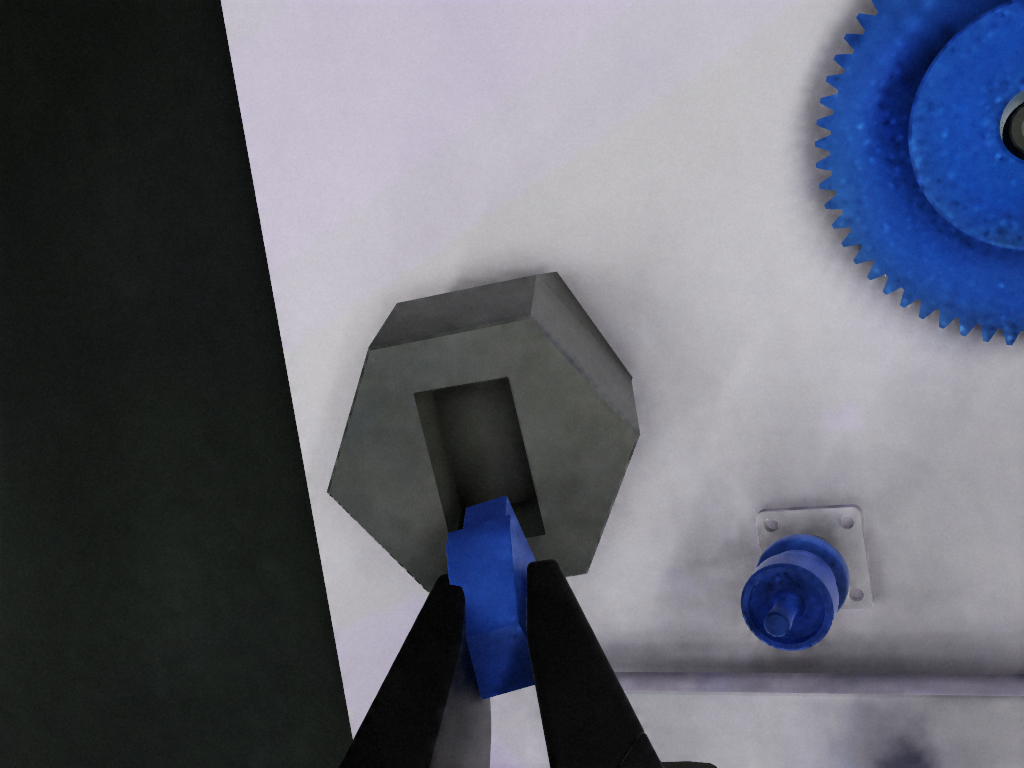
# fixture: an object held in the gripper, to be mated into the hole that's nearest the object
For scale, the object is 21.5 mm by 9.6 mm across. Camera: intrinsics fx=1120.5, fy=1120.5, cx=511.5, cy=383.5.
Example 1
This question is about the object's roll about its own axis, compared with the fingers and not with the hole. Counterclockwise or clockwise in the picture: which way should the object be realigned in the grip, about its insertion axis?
clockwise

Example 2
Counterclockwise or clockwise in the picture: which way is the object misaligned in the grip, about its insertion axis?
counterclockwise

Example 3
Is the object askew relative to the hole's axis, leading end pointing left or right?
Left

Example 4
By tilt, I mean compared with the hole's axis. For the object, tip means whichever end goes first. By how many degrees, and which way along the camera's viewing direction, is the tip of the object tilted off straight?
5.5° toward the camera

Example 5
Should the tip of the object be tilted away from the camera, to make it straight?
Yes

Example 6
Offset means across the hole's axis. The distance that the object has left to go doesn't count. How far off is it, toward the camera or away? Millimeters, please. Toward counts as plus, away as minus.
-9.5 mm

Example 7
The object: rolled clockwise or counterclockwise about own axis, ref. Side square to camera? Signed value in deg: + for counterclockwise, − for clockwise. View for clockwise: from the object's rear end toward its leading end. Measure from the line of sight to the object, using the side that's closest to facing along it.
25.0

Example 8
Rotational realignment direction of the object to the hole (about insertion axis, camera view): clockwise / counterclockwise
clockwise

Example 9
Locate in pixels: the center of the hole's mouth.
[480, 465]

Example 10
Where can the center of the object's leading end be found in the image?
[509, 551]

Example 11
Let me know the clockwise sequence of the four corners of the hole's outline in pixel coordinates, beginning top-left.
[412, 393], [509, 374], [545, 534], [453, 550]

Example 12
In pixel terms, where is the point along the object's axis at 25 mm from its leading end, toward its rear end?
[501, 654]

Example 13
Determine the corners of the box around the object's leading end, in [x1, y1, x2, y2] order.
[465, 494, 551, 606]

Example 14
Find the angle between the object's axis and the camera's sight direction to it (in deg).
31.9°

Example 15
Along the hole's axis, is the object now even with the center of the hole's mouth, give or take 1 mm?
No

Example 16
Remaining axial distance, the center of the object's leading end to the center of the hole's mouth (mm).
8.8 mm

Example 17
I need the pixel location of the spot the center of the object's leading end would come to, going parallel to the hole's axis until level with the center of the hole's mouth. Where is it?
[512, 527]

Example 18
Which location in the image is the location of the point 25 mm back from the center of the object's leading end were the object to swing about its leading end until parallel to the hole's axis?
[498, 638]
